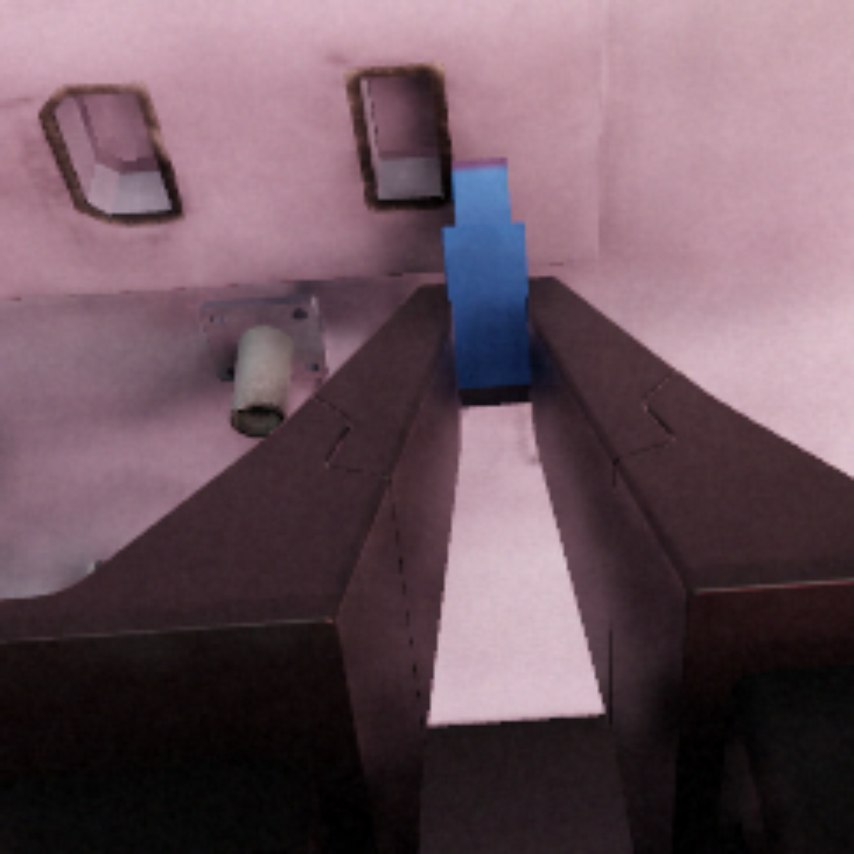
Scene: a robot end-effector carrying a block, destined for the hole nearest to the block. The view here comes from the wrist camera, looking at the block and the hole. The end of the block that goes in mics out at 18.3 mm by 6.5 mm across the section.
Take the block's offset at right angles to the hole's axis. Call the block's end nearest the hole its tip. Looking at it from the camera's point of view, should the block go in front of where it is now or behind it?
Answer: front

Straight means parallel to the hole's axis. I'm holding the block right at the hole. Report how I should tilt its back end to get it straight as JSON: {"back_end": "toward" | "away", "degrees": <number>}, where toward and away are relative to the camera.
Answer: {"back_end": "toward", "degrees": 25}

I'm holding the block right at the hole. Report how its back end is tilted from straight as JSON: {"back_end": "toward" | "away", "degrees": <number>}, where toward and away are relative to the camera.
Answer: {"back_end": "away", "degrees": 25}

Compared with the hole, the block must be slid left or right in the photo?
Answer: Left

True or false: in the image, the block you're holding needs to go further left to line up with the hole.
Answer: True
